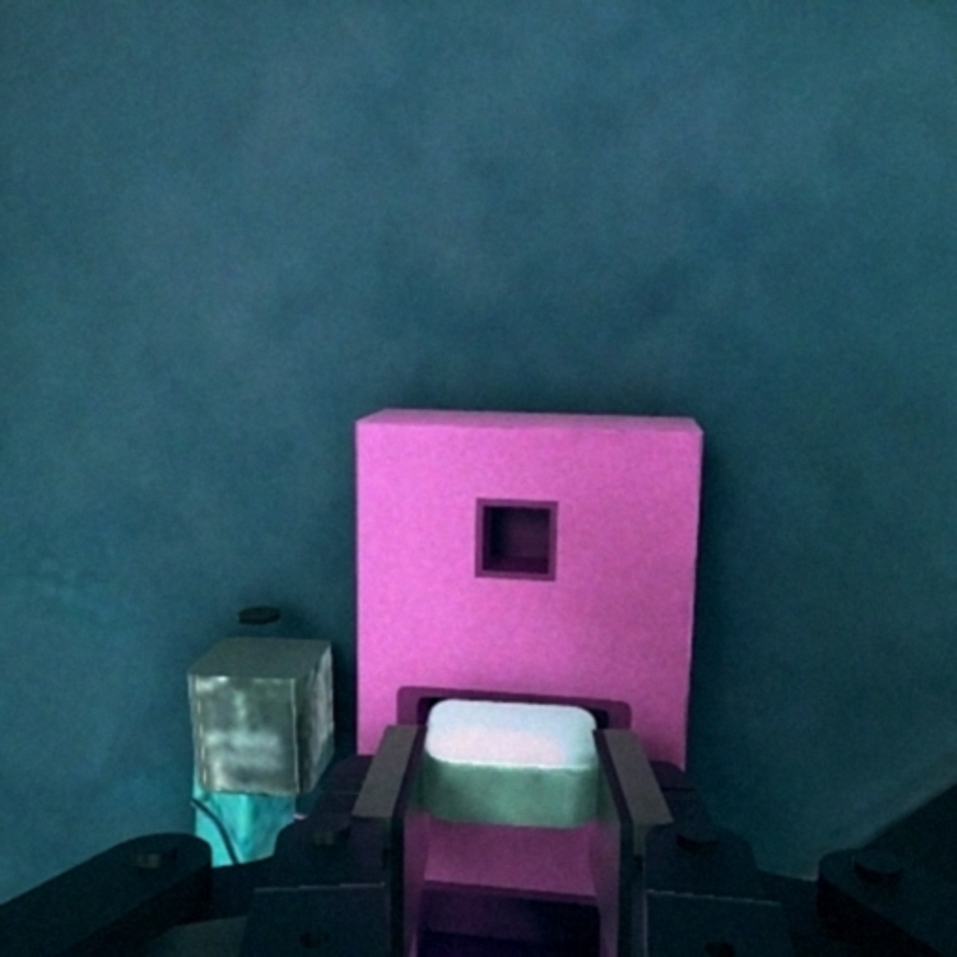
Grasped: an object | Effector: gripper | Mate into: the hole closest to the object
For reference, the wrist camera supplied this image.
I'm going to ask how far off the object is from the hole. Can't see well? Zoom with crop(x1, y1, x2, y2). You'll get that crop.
crop(300, 590, 640, 930)
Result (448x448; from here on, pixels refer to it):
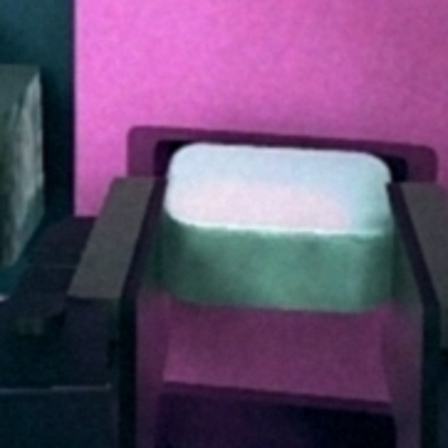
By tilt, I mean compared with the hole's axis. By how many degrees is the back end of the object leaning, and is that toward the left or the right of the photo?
5°, toward the right.
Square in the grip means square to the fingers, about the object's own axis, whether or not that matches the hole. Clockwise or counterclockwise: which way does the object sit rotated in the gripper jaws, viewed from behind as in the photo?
Clockwise
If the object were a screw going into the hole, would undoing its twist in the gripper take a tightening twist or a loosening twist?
It would take a loosening twist of 2 degrees.
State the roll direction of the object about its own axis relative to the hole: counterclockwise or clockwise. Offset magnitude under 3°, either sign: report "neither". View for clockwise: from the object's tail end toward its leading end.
neither
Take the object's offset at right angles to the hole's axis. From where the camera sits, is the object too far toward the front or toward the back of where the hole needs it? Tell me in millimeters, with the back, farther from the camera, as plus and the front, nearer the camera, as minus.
-4 mm
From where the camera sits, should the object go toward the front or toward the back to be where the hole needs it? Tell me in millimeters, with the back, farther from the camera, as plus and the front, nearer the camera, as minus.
+4 mm
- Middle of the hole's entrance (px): (278, 204)
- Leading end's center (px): (278, 183)
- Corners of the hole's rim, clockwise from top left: (154, 138), (408, 156), (403, 270), (153, 250)
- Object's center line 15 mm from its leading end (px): (277, 239)
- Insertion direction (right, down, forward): [0.14, -0.17, 0.98]
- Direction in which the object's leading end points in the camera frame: [0.04, -0.17, 0.98]
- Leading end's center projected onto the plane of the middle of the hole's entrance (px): (281, 172)
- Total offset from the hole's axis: 4 mm
